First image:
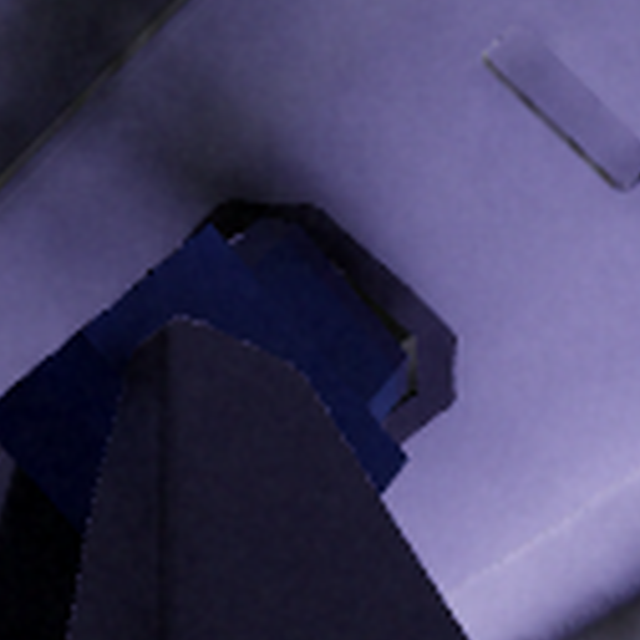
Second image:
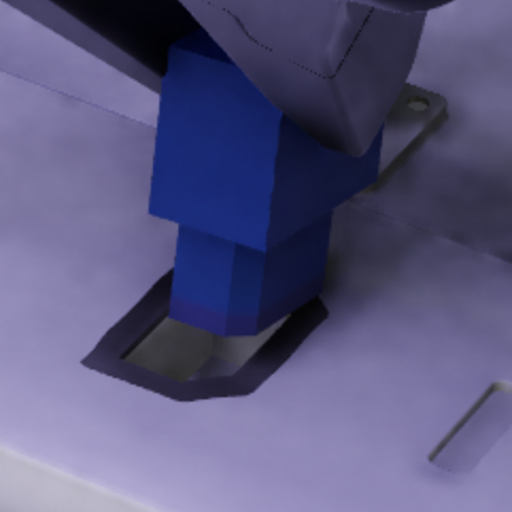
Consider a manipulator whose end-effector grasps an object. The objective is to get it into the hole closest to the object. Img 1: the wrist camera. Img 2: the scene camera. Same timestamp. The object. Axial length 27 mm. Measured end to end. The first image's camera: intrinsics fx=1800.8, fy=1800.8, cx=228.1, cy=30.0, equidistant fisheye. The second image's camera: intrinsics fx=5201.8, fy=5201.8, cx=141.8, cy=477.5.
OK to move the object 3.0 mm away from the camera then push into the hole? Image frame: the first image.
Not yet. Swing the object's tail end 12° right, pivoting on its leading end. Then make that move, and push it straight in.
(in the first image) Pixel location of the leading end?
(318, 315)
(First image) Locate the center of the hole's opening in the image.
(316, 324)
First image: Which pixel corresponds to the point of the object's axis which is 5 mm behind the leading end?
(288, 346)
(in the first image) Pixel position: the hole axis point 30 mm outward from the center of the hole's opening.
(200, 589)
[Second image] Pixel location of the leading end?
(251, 301)
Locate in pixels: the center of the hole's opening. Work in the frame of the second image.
(216, 323)
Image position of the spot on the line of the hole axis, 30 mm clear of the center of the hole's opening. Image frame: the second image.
(236, 51)
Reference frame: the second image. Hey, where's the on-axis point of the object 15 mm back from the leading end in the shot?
(268, 149)
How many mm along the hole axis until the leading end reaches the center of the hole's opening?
2.9 mm
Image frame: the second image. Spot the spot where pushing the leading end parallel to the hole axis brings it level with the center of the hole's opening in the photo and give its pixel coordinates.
(249, 326)
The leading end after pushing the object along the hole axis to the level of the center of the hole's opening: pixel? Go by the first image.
(327, 294)
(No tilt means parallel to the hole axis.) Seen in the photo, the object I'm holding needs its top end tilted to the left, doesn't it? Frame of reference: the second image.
Yes
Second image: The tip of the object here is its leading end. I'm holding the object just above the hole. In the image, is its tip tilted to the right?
No
